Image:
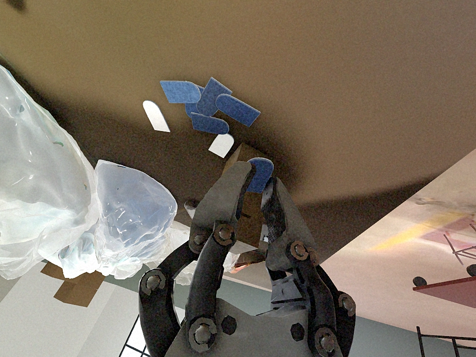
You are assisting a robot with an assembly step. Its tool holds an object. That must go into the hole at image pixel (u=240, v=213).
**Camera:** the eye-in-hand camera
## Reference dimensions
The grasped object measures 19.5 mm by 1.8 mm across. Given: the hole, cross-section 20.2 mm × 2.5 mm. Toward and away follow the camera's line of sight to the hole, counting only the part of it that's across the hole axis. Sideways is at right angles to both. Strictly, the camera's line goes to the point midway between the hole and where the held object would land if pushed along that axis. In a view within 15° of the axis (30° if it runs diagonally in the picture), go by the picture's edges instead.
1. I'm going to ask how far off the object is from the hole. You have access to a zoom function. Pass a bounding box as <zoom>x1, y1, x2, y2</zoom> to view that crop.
<zoom>180, 150, 290, 260</zoom>
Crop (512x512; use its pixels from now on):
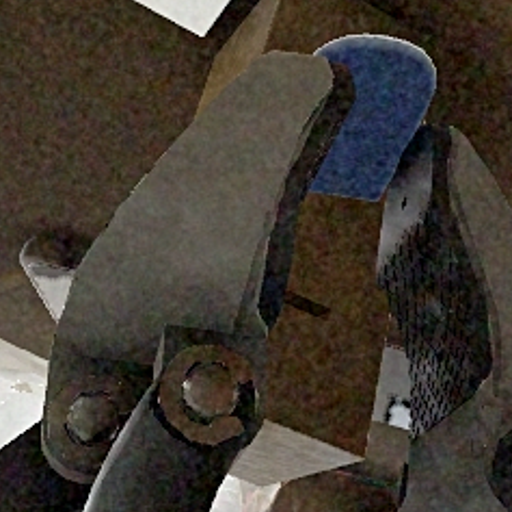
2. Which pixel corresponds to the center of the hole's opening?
x=280, y=294
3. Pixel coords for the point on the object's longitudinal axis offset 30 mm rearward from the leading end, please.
x=372, y=74
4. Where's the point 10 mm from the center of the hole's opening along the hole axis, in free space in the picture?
x=306, y=277
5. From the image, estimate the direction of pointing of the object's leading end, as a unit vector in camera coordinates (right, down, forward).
[-0.19, 0.55, 0.81]
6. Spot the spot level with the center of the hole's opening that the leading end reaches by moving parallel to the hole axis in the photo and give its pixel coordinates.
x=250, y=241
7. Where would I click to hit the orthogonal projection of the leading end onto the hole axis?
x=353, y=247
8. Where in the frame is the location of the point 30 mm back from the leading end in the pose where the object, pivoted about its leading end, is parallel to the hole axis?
x=426, y=105
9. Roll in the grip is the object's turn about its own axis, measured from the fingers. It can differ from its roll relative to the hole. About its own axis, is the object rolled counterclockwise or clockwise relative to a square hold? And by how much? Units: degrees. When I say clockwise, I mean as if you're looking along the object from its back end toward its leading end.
Counterclockwise, 1 deg
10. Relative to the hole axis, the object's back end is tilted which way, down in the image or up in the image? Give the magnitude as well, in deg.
Up, 14 deg
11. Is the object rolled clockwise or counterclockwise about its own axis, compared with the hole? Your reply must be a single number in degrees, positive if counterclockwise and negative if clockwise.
+9
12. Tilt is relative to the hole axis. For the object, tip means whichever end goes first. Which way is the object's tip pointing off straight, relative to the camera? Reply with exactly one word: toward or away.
away
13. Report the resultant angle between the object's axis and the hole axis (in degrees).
16 deg
